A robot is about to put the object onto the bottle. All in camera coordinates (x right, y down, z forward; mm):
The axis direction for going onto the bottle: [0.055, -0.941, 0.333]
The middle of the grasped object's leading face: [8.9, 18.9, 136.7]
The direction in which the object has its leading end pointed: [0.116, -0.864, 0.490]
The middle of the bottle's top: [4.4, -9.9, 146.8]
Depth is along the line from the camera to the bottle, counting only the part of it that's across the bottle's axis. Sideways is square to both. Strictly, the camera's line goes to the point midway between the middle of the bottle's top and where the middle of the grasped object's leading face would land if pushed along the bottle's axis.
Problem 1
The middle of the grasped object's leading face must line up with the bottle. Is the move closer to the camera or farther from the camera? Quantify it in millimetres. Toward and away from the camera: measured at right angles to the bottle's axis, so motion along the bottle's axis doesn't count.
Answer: 0.2 mm closer
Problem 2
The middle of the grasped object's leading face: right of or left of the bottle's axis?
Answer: Right
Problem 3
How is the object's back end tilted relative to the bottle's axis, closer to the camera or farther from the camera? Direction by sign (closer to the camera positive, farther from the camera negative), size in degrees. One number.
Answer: 10
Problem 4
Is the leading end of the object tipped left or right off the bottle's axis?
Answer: Right
